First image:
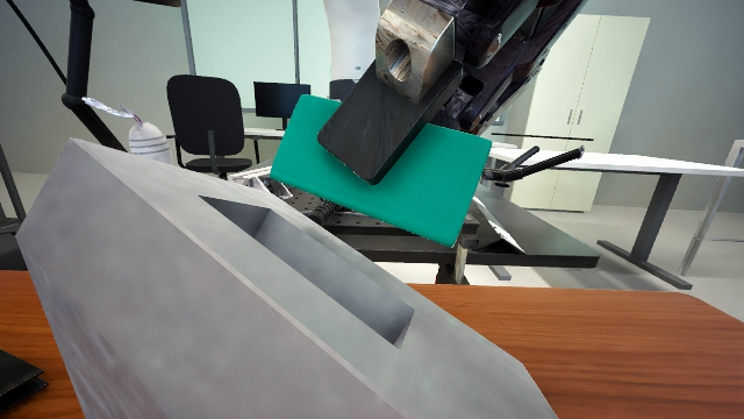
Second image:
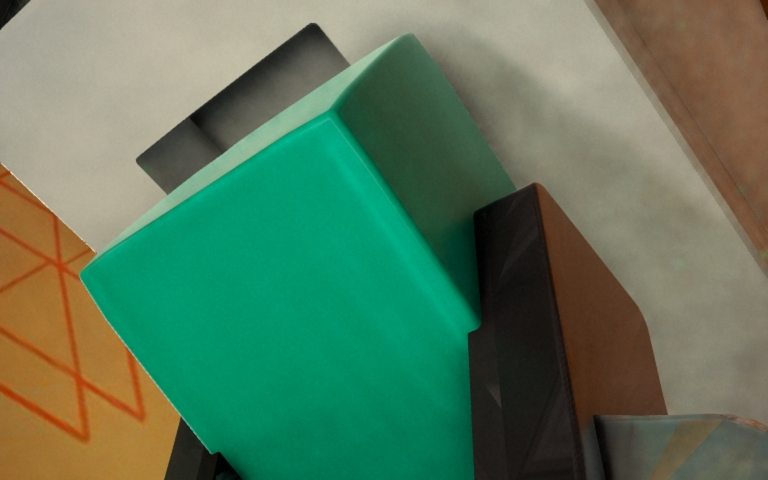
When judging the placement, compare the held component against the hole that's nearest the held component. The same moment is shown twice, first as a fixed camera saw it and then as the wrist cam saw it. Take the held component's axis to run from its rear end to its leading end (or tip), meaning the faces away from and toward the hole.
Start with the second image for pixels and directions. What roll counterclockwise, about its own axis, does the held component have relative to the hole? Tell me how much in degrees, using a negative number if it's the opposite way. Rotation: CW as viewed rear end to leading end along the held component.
-2
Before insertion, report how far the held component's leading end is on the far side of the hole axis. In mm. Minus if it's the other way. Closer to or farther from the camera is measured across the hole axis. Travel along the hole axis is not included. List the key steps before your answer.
The second image: leading end at [454, 318], hole at [374, 271]
The first image: leading end at [363, 213], hole at [314, 257]
Let g be the gap along the axis, d the offset away from the second image's camera, and s the offset to the right in the second image
s ≈ 10.6 mm
In the second image it looks 3.1 mm out along the axis: 0.59 g + 0.8 d - 0.06 s = 3.1
In the first image it looks 19.7 mm out along the axis: 0.96 g - 0.26 d + 0.12 s = 19.7
Solving: g = 17.1 mm, d = -7.9 mm
Answer: -7.9
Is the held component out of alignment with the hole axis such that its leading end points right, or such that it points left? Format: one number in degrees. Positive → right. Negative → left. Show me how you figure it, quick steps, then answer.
Leading end at [454, 318]
20 mm back along its center line: [417, 423]
If it were straight, that would be at [441, 450]
The difference has a component of 28.4 px left
At about 10.76 px/mm, that's 28.4 / 10.76 = 2.6 mm
Its rear end leans asin(2.6 / 20) = 7° that way, so its leading end points right
Answer: 7
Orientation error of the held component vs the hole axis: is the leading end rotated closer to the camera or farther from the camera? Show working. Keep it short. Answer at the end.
If it were straight, the held component would be seen about 38° from end-on
It's seen about 31° from end-on
Its rear end leans 38 - 31 = 7° closer to the camera, so its leading end points farther from the camera
Answer: farther
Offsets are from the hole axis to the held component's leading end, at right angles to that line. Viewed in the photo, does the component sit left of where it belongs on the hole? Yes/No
No
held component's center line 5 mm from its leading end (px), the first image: [369, 199]
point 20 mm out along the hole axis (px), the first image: [350, 197]
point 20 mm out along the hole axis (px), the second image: [351, 370]
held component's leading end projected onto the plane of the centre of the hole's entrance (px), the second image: [462, 236]
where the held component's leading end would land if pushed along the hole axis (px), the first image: [337, 258]
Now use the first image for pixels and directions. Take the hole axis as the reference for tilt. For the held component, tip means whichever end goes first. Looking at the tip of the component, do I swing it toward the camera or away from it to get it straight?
Away
